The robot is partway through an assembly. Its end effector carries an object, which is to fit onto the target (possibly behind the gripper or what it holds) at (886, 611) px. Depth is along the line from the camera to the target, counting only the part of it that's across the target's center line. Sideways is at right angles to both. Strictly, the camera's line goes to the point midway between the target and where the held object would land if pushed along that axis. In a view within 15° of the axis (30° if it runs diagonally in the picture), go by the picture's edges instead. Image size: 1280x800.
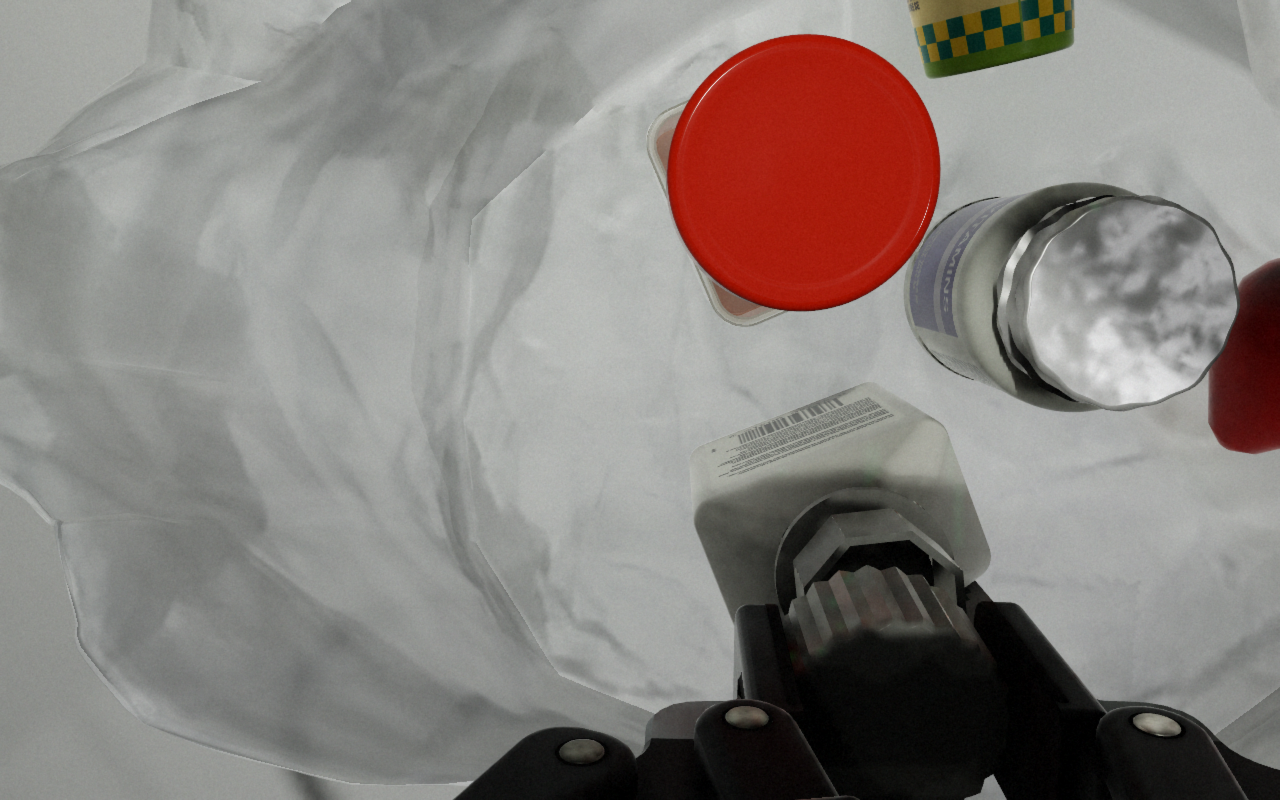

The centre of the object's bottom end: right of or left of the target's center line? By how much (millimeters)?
left, 6.1 mm
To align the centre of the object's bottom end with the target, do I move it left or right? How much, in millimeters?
right, 6.1 mm
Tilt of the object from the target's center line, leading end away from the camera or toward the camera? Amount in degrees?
toward, 4°
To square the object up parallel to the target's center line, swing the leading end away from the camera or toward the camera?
away
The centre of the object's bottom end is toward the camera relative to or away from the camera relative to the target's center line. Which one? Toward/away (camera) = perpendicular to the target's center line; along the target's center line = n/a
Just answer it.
away
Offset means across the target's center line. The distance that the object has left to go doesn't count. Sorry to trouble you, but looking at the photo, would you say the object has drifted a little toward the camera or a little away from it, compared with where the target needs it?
away
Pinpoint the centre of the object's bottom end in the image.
(871, 664)
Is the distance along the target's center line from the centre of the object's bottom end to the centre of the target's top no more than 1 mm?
no
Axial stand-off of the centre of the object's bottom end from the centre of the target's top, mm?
7.2 mm
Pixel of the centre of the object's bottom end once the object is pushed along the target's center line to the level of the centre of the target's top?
(862, 647)
